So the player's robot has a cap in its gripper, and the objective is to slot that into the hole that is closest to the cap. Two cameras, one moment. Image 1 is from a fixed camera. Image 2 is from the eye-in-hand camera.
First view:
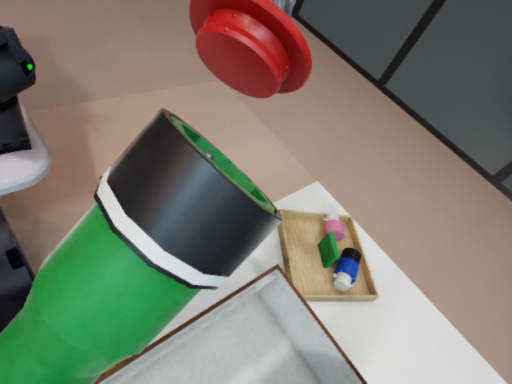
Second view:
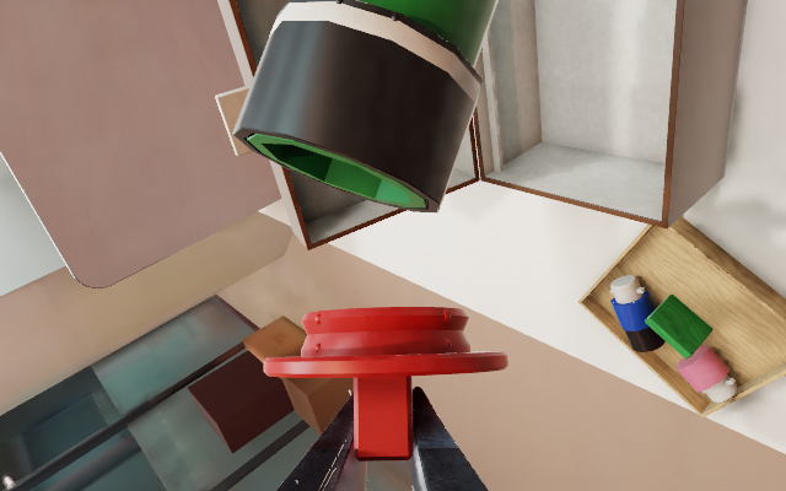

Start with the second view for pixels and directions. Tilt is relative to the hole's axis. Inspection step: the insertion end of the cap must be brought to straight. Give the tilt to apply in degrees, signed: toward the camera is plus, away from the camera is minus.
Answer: 9°
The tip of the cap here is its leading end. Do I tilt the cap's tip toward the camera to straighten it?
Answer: Yes.
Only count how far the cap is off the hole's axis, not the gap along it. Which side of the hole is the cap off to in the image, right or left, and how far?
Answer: Right, 24 mm
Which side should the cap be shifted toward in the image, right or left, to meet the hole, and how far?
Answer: Left, 24 mm
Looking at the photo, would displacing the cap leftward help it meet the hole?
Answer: Yes
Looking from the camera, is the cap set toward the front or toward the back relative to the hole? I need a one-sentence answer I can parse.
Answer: It is set toward the front.
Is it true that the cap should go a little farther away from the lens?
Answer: Yes
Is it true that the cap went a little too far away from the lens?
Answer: No
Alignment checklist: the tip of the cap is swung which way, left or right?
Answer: left
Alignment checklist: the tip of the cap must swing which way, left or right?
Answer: right
